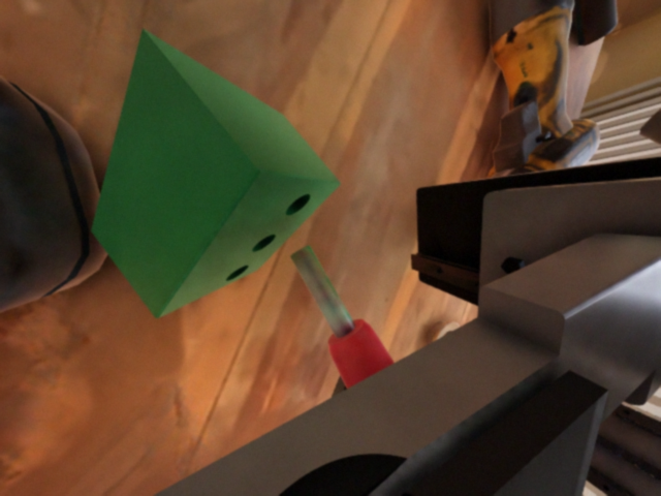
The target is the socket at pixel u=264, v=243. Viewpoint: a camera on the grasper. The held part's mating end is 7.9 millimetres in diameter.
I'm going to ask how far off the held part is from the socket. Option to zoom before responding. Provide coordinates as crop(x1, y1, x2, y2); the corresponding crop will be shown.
crop(210, 200, 350, 340)
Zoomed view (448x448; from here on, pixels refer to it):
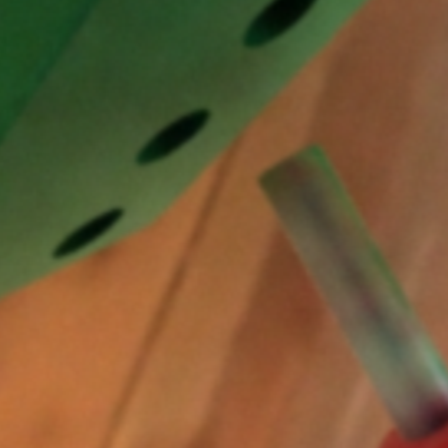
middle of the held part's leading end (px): (287, 161)
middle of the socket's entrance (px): (174, 137)
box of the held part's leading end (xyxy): [255, 143, 319, 180]
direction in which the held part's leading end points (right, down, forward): [-0.50, -0.86, 0.06]
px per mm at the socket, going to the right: 9.6
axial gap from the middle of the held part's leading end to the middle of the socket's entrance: 9.7 mm
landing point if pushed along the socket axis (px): (232, 92)
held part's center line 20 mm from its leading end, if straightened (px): (405, 308)
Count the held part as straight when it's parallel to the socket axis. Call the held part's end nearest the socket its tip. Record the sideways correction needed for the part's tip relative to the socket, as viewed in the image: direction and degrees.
Left, 9.1°
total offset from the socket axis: 7.8 mm
